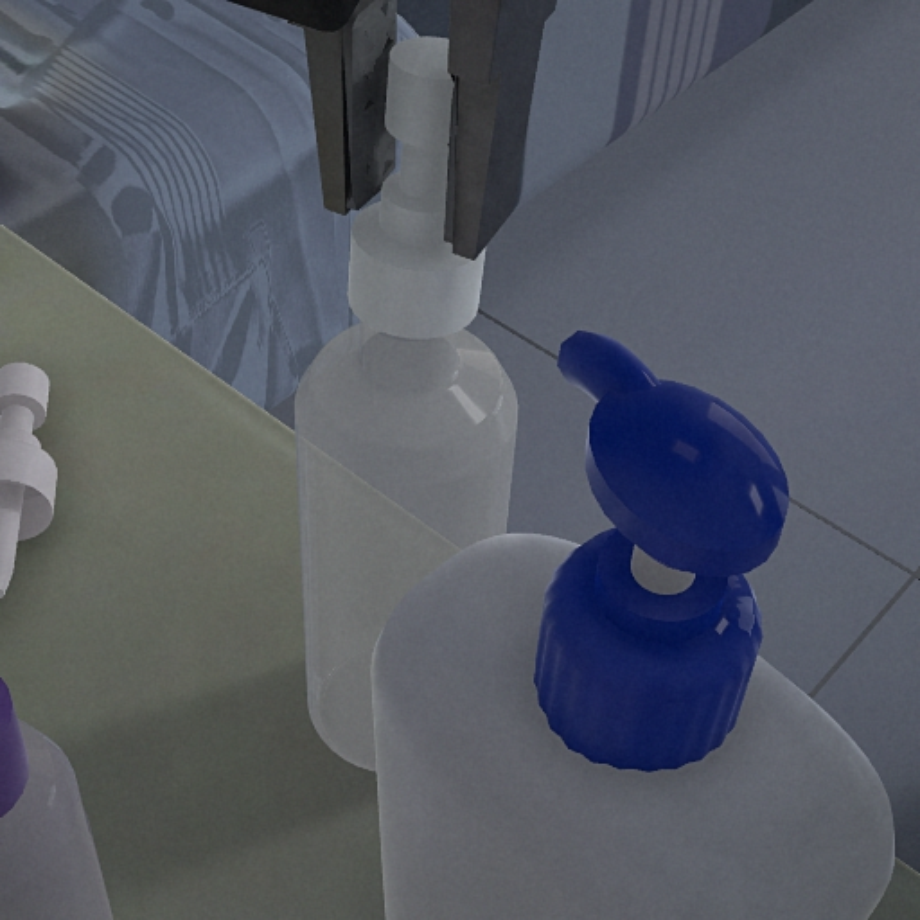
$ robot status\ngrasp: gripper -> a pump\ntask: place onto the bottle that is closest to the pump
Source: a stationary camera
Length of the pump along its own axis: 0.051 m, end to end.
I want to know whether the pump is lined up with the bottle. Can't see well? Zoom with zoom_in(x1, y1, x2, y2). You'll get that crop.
zoom_in(200, 20, 710, 530)
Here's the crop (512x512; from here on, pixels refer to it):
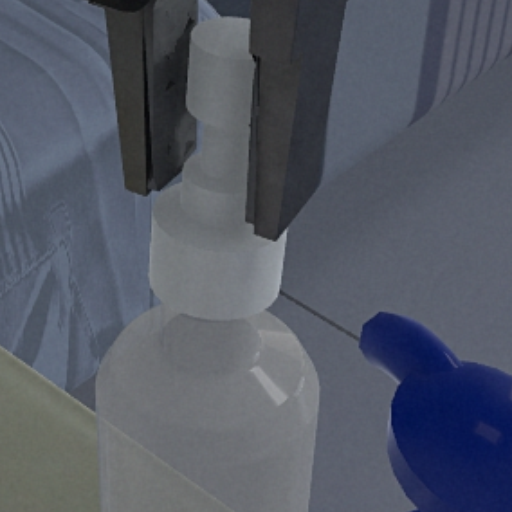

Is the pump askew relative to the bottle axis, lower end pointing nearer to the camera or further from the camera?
nearer

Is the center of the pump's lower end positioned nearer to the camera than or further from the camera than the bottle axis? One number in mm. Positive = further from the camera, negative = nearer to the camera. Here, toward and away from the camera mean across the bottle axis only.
0.3

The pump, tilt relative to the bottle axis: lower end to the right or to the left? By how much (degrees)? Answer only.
4° left

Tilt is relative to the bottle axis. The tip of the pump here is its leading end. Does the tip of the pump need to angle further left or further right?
Further right

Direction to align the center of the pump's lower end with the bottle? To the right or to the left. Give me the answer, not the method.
left

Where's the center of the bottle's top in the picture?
(209, 340)

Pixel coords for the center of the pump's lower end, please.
(214, 283)

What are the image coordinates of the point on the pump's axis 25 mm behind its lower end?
(228, 167)

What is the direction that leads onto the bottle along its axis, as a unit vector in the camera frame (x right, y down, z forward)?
[-0.05, 0.68, 0.73]

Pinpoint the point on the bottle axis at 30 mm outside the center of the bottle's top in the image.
(212, 220)

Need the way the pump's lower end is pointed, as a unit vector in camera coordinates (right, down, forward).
[-0.12, 0.77, 0.63]

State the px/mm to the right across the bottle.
5.1

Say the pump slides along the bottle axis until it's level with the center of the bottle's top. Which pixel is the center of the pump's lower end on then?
(212, 339)

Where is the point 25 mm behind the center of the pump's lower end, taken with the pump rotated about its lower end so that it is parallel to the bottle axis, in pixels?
(217, 176)

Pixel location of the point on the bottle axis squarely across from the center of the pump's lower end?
(210, 283)

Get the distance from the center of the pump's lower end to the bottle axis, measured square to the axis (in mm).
0.7
